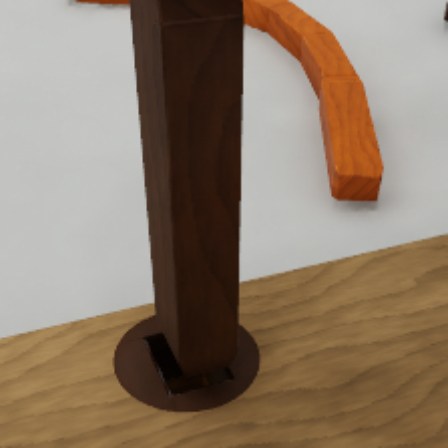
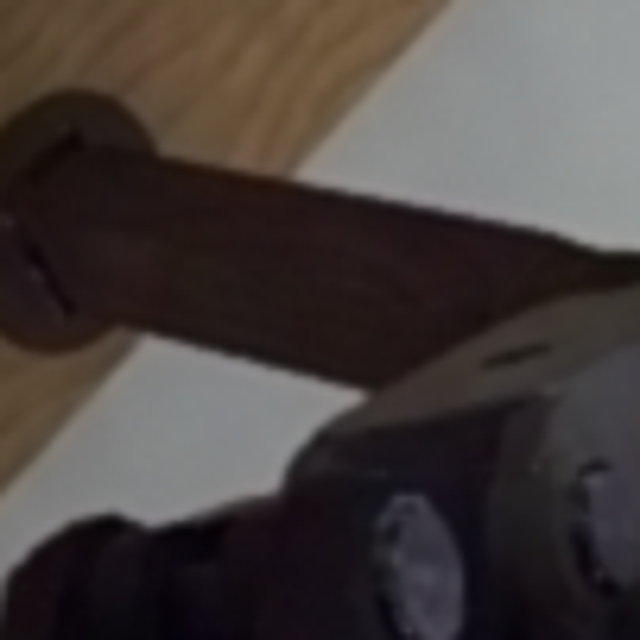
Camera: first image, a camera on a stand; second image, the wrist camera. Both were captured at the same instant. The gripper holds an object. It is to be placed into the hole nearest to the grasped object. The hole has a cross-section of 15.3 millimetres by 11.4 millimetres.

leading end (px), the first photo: (196, 351)
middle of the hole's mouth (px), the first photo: (187, 357)
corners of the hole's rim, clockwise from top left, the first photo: (144, 338), (202, 324), (231, 377), (170, 394)
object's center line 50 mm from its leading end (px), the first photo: (187, 89)
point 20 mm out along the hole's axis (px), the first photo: (183, 274)
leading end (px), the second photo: (68, 225)
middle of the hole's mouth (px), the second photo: (68, 222)
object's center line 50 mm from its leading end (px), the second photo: (445, 312)
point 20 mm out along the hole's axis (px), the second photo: (202, 248)
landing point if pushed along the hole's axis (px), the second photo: (54, 222)
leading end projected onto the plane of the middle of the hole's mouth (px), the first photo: (196, 359)
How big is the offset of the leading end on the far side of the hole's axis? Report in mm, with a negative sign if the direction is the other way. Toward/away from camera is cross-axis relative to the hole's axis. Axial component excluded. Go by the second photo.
-1.9
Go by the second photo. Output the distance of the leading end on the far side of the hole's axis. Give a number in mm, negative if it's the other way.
-1.9
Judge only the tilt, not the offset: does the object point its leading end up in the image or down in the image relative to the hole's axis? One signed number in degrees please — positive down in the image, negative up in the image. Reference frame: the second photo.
-1
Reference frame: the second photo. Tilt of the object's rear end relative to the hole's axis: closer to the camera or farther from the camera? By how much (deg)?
farther, 1 deg
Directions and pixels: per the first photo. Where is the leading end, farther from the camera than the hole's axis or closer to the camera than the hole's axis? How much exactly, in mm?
closer, 0.7 mm
